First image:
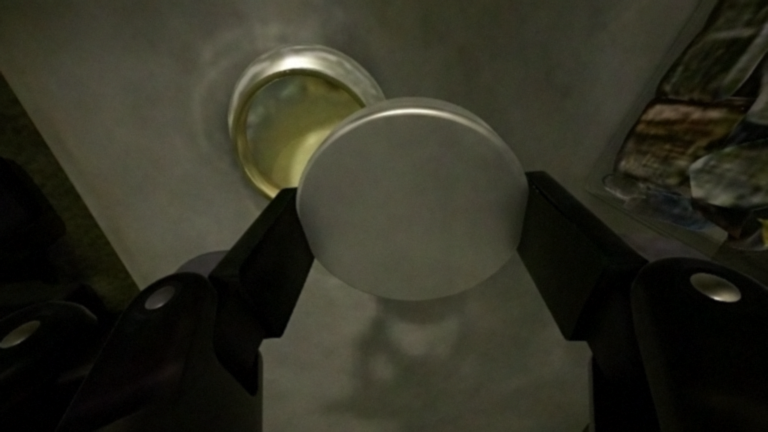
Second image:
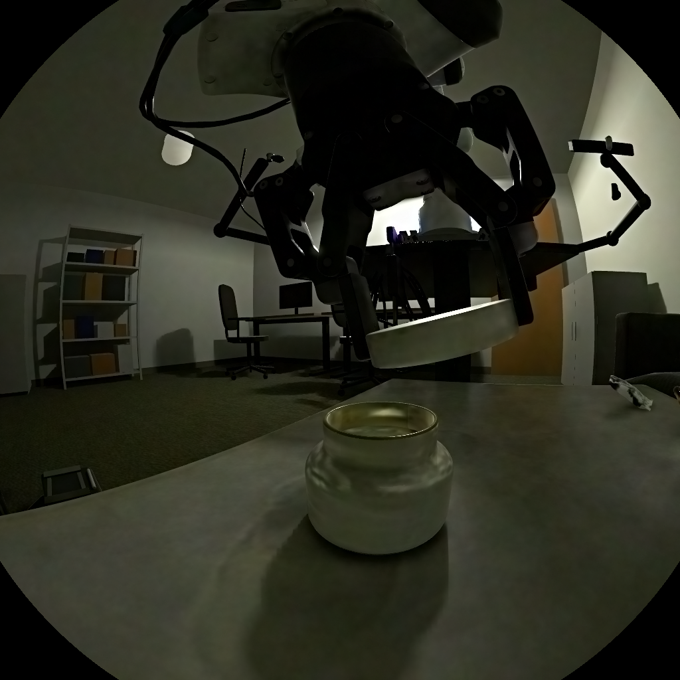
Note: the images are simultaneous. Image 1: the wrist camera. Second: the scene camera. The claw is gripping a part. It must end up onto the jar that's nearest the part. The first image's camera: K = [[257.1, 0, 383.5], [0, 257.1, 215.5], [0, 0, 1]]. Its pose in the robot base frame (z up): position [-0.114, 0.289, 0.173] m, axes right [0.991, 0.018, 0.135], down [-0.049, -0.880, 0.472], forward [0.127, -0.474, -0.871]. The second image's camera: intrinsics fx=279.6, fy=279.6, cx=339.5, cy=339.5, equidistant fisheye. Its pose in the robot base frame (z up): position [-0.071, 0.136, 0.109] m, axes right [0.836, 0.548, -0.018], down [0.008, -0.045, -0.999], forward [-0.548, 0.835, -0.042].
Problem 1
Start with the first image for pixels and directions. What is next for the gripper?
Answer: Swing the part's rear end 12 degrees right and 6 degrees toward the camera, pivoting on its leading end. Move the part 34 mm left and 10 mm toward the camera. Then guide it straight on.
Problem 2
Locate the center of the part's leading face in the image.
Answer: (408, 204)
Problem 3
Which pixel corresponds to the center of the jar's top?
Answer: (309, 151)
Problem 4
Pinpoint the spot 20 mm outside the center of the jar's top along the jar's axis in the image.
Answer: (302, 166)
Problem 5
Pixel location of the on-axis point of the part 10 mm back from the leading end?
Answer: (408, 223)
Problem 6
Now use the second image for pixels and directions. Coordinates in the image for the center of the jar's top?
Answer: (380, 416)
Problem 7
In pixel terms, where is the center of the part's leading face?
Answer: (445, 346)
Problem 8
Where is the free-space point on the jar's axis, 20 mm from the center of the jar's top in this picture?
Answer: (380, 377)
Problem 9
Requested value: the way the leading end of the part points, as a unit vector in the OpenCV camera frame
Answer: [0.25, 0.97, 0.02]
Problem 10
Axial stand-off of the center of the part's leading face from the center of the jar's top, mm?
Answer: 37 mm
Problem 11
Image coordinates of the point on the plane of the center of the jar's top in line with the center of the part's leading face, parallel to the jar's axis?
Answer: (442, 430)
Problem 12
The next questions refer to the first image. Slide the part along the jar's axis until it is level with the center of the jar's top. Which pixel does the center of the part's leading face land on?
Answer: (390, 168)
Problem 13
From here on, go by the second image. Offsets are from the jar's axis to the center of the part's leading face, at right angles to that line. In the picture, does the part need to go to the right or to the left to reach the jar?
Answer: It needs to go to the left.
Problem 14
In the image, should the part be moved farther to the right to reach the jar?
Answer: No
